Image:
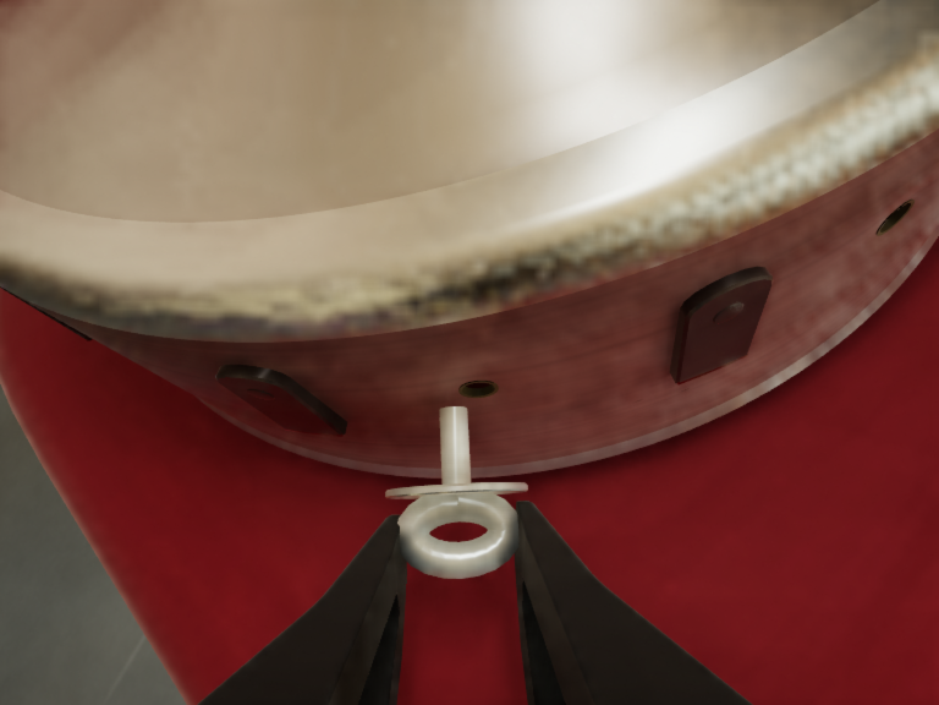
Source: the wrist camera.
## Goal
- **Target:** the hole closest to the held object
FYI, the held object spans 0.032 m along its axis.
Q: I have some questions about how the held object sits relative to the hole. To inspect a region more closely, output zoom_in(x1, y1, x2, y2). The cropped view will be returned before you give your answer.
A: zoom_in(310, 340, 560, 590)
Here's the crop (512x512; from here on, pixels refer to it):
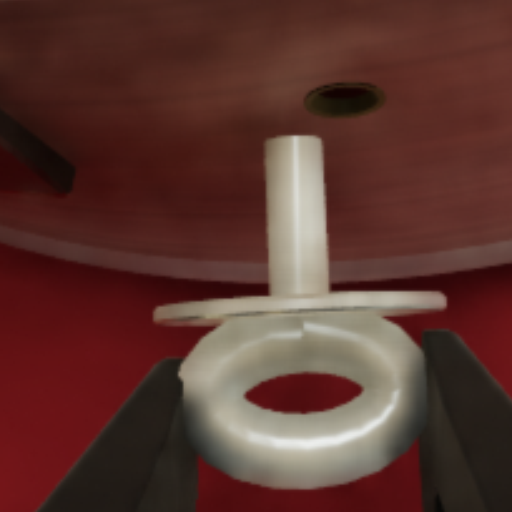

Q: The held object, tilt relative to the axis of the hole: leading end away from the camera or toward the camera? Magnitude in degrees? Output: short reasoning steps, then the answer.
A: If it were straight, the held object would be seen about 68° from end-on
It's seen about 80° from end-on
Its tail end leans 80 - 68 = 12° away from the camera, so its leading end points toward the camera
Final answer: toward, 12 degrees

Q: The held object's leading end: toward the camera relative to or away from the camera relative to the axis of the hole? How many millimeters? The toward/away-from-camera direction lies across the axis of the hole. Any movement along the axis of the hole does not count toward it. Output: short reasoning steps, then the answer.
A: Leading end at [293, 140], hole at [345, 102]
Gap along the axis ≈ 2.7 mm
Pushed straight in, it lands at [291, 114]
Its miss has a component of 8.9 px away from the camera
Scale that way ≈ 4.11 px/mm
Offset = 8.9 / 4.11 = 2.2 mm
Final answer: away, 2.2 mm

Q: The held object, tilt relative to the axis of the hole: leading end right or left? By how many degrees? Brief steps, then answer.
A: Leading end at [293, 140]
30 mm back along its center line: [307, 469]
If it were straight, that would be at [309, 468]
The difference has a component of 3.9 px left
At about 11.42 px/mm, that's 3.9 / 11.42 = 0.3 mm
Its tail end leans asin(0.3 / 30) = 1° that way, so its leading end points right
Final answer: right, 1 degree

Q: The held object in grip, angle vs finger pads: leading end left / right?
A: left

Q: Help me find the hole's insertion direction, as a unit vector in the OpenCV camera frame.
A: [-0.06, -0.88, 0.46]

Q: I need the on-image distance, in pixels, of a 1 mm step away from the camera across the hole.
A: 4.2

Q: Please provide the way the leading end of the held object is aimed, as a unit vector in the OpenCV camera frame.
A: [-0.05, -0.96, 0.27]
